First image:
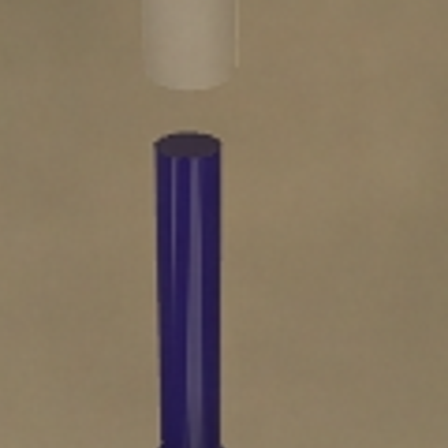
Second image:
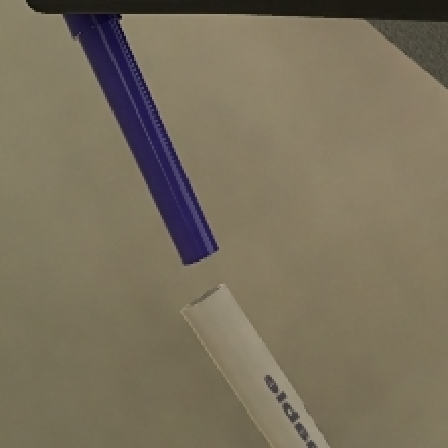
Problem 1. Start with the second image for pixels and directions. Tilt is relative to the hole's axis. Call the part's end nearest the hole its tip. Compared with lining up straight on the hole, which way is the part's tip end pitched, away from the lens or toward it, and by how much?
Away from the lens, 6°
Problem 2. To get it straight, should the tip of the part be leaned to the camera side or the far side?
Lean it 6° to the camera side.
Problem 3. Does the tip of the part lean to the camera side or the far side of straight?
It leans to the far side, by 6°.
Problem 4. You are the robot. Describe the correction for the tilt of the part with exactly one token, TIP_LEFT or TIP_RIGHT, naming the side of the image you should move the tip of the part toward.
TIP_RIGHT
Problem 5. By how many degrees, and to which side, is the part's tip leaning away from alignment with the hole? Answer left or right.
9 degrees, left
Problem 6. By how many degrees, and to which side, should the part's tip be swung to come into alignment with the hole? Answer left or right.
9 degrees, right
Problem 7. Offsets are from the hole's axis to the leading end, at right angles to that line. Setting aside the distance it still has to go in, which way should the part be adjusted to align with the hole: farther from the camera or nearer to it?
Farther
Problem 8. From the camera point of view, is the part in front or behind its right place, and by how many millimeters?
In front, 2.2 mm
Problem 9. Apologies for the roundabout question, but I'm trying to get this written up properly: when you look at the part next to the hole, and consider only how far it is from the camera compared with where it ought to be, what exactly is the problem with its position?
It's too close to the camera
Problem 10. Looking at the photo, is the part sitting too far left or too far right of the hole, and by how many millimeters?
Too far right, 3.3 mm
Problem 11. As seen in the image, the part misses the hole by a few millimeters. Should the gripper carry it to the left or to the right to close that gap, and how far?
To the left, 3.3 mm
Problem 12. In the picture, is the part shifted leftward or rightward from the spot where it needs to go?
It's shifted rightward.
